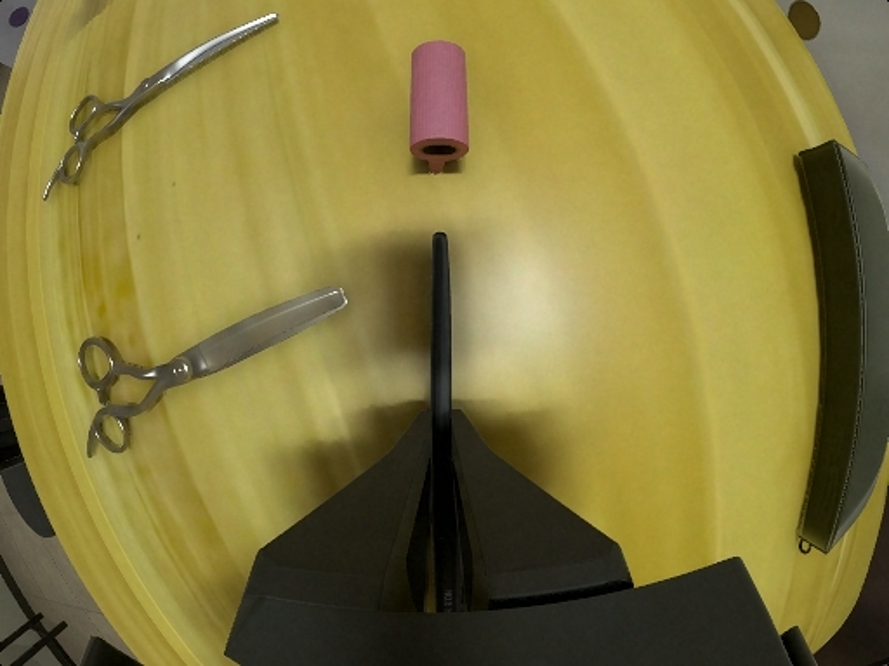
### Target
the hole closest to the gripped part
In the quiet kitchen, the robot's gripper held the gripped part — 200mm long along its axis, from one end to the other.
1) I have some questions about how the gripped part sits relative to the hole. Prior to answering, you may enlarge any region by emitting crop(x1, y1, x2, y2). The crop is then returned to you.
crop(310, 30, 600, 320)
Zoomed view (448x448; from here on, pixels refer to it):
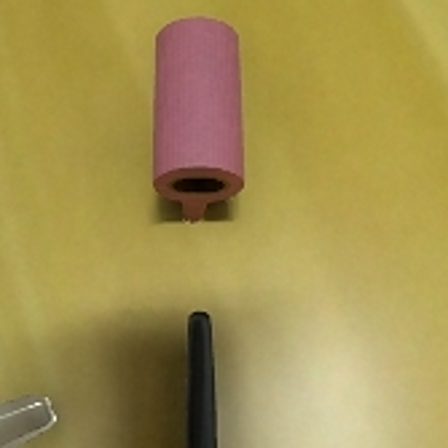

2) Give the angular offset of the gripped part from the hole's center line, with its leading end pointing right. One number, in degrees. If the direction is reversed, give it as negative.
1

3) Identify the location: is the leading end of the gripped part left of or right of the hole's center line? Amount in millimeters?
0 mm

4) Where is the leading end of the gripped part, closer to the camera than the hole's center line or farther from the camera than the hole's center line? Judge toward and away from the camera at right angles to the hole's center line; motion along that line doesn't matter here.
Farther

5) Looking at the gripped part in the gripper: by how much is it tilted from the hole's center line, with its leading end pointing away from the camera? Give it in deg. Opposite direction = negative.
1
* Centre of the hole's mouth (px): (198,185)
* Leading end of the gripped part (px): (199,311)

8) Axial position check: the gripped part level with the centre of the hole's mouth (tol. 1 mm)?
No
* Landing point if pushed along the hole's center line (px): (198,201)
